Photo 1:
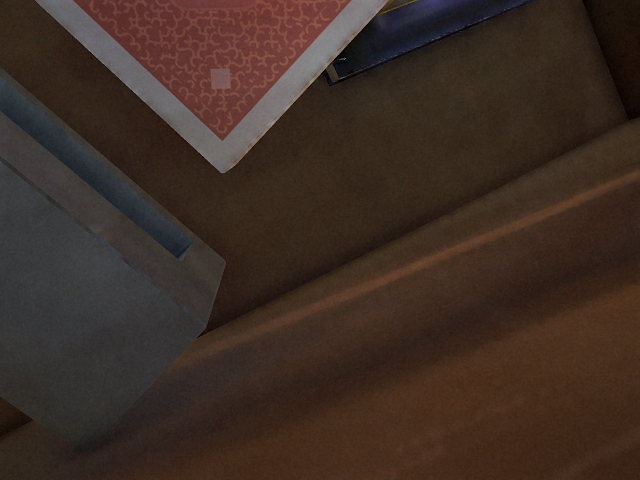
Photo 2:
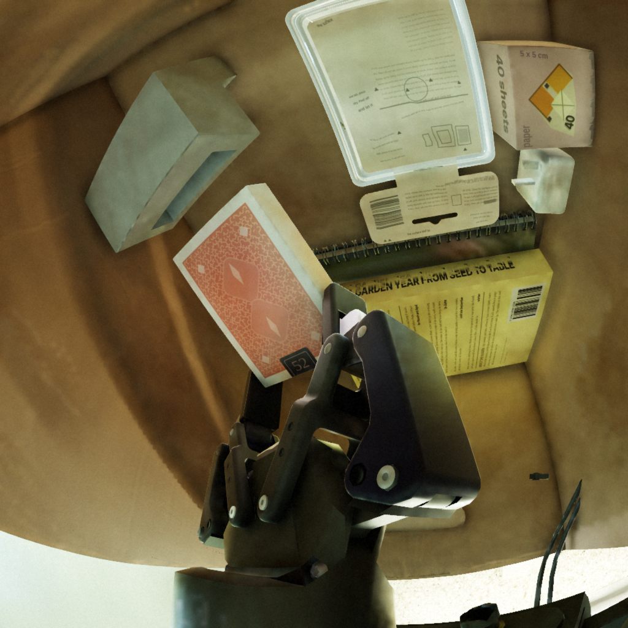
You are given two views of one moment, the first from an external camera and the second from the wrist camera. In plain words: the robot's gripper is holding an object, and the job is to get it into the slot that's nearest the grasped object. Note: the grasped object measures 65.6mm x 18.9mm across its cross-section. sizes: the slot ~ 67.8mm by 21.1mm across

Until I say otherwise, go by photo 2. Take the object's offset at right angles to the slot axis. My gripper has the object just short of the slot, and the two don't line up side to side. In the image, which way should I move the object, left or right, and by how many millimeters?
Left, 1.7 mm

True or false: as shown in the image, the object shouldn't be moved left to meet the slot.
False

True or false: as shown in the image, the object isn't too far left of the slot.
True

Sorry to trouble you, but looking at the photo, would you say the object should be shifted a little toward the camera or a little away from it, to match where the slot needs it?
away

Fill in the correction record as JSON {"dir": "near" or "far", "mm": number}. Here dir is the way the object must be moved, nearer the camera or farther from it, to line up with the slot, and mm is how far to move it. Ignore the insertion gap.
{"dir": "far", "mm": 6.7}

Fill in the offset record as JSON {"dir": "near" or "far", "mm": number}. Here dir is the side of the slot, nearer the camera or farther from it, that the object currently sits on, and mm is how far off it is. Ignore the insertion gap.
{"dir": "near", "mm": 6.7}
